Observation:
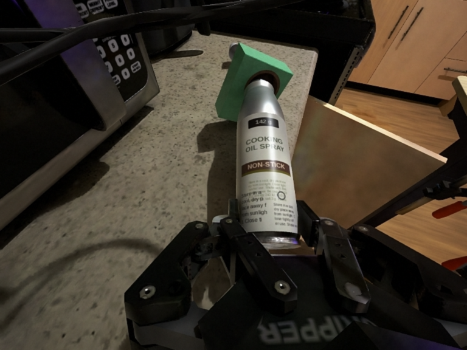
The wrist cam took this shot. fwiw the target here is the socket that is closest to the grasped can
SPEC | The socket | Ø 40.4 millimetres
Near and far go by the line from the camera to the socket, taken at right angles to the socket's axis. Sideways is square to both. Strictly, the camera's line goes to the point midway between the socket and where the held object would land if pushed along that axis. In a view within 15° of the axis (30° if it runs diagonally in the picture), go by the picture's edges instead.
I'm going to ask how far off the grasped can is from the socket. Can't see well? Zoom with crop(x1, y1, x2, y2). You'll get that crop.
crop(230, 40, 370, 180)
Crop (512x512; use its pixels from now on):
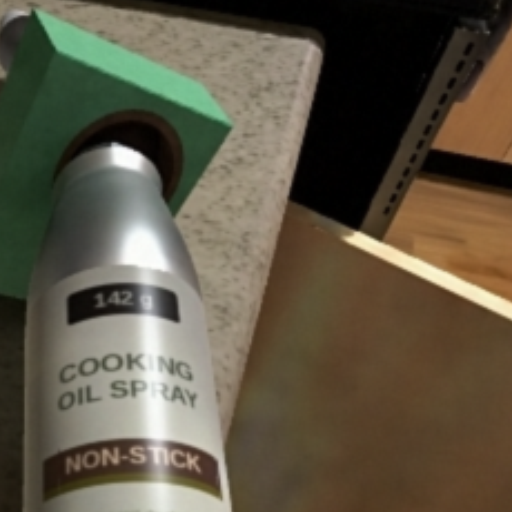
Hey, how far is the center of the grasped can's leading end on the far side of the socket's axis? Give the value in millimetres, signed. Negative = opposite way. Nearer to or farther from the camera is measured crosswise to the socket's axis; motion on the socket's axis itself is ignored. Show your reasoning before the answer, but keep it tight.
Leading end at [104, 174], socket at [117, 179]
Gap along the axis ≈ 4.2 mm
Pushed straight in, it lands at [101, 167]
Its miss has a component of 19.3 px nearer to the camera
Scale that way ≈ 2.49 px/mm
Offset = 19.3 / 2.49 = 7.8 mm
=> -7.8
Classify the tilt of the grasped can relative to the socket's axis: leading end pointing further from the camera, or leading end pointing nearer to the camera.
Nearer
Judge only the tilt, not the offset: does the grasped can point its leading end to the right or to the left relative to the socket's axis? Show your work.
Leading end at [104, 174]
50 mm back along its center line: [111, 286]
If it were straight, that would be at [151, 263]
The difference has a component of 45.8 px to the left
At about 3.46 px/mm, that's 45.8 / 3.46 = 13.2 mm
Its rear end leans asin(13.2 / 50) = 15° that way, so its leading end points to the right
=> Right
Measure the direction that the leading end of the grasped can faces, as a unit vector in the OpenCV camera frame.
[0.02, -0.90, 0.44]
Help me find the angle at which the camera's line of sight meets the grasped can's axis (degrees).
39°
